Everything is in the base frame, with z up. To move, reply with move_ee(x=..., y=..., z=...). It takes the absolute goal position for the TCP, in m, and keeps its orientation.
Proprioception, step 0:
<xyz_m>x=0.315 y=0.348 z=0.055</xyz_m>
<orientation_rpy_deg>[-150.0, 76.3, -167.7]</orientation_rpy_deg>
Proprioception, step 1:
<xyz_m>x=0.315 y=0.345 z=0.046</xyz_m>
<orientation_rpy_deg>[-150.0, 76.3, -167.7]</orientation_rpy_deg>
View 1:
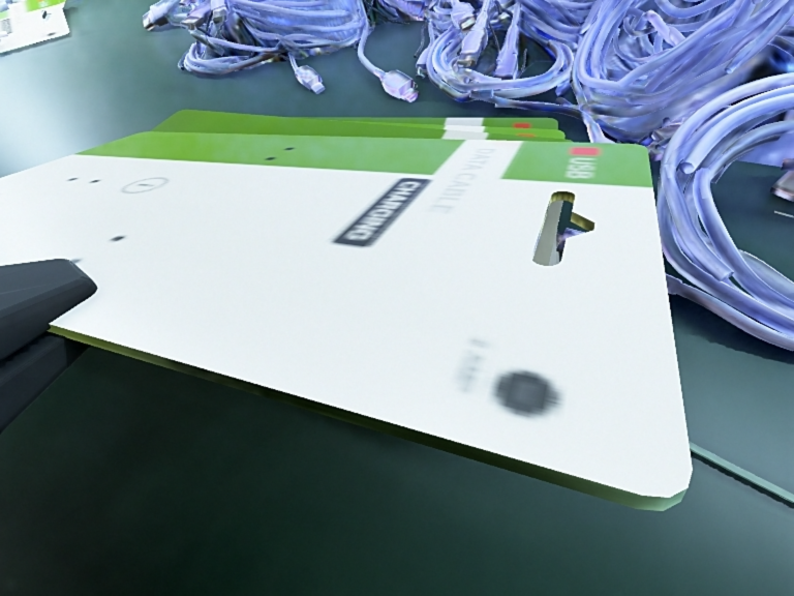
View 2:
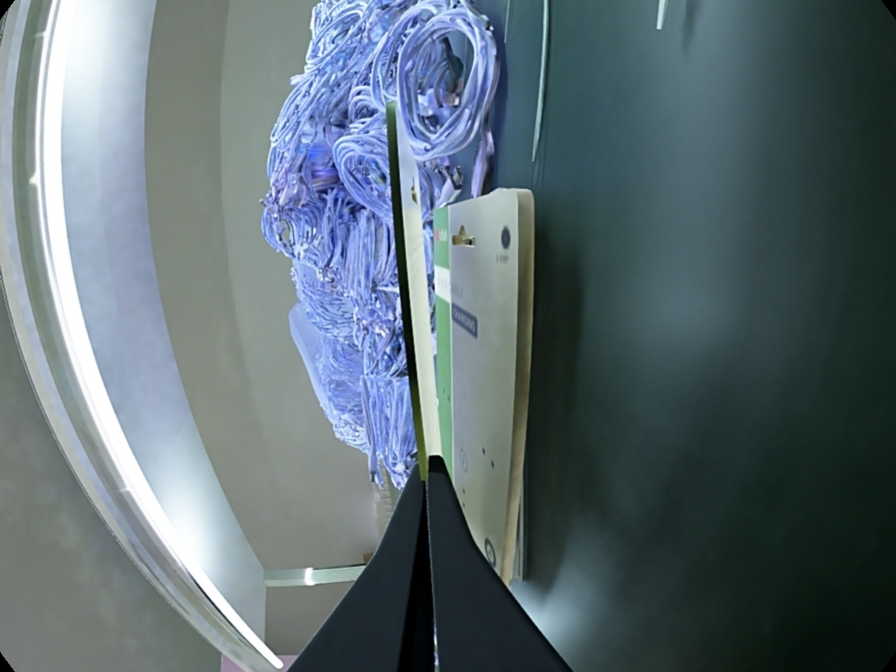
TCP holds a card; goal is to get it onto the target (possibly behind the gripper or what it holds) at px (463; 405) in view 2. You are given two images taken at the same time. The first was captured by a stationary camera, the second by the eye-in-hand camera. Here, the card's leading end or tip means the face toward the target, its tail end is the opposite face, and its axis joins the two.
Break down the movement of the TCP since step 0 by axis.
x=0.000 y=-0.003 z=-0.009
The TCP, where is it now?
x=0.315 y=0.345 z=0.046
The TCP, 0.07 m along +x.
move_ee(x=0.385, y=0.345, z=0.046)
